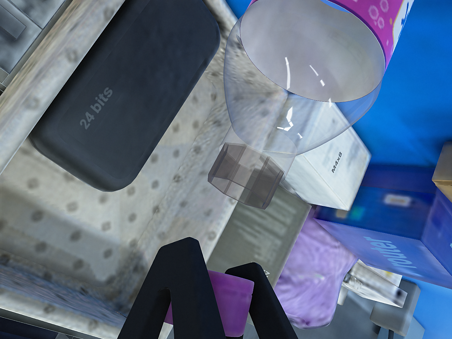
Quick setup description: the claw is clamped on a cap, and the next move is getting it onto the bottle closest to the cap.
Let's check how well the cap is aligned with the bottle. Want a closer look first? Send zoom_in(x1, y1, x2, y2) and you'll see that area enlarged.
zoom_in(110, 129, 320, 339)
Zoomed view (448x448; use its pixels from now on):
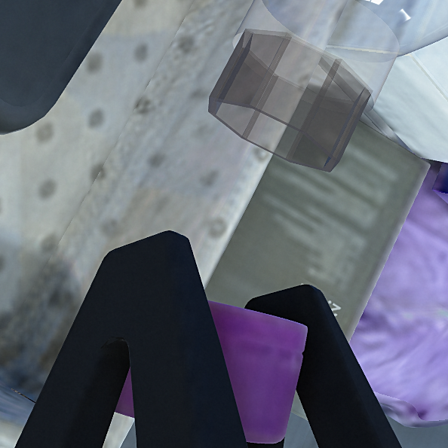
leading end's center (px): (211, 306)
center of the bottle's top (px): (271, 135)
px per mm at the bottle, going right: 6.1
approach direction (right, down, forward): [0.44, -0.85, 0.28]
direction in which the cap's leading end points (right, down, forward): [0.20, -0.93, 0.31]
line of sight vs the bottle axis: 76°
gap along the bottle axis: 28.5 mm
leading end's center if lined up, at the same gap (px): (190, 295)
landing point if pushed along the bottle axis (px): (291, 144)
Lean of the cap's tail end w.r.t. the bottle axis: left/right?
right
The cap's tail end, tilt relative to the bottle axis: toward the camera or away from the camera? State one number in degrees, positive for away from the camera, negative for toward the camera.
-1
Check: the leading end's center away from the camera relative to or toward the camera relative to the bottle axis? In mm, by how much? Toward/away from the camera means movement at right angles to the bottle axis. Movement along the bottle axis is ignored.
toward, 0.5 mm
